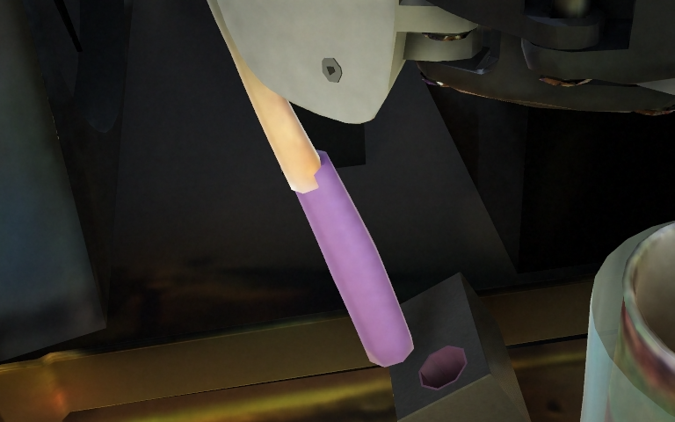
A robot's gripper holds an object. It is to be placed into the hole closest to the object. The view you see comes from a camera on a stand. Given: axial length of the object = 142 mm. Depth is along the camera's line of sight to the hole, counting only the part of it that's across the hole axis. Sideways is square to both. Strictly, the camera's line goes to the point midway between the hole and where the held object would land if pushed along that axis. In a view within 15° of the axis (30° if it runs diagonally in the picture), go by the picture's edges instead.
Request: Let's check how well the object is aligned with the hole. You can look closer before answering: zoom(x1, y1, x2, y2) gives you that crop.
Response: zoom(210, 142, 490, 422)
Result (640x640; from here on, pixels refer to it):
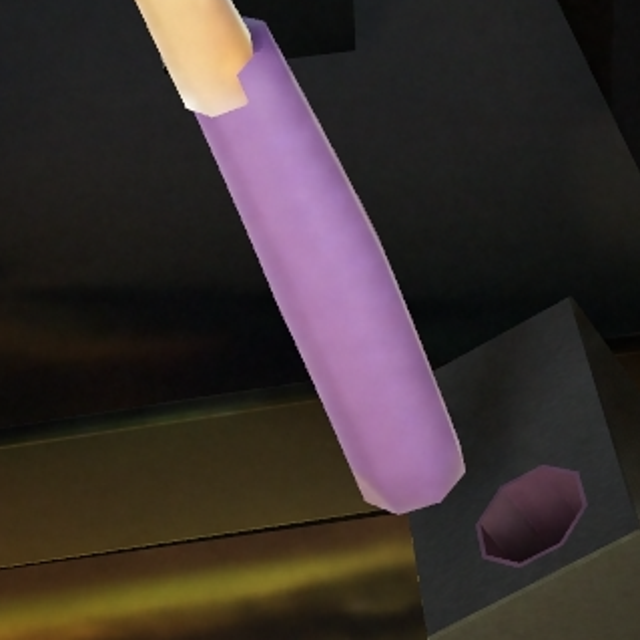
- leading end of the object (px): [412, 472]
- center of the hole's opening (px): [530, 515]
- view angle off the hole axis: 50°
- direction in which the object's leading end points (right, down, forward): [0.31, 0.76, 0.57]
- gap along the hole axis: 12.1 mm
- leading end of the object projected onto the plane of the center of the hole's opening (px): [465, 536]
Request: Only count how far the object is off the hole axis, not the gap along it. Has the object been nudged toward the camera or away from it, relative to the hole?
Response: Away from it
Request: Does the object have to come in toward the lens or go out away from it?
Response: in
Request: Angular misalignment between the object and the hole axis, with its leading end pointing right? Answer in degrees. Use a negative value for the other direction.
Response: -13
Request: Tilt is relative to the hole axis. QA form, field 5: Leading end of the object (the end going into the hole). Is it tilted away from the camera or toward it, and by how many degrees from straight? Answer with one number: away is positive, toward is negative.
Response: 9°
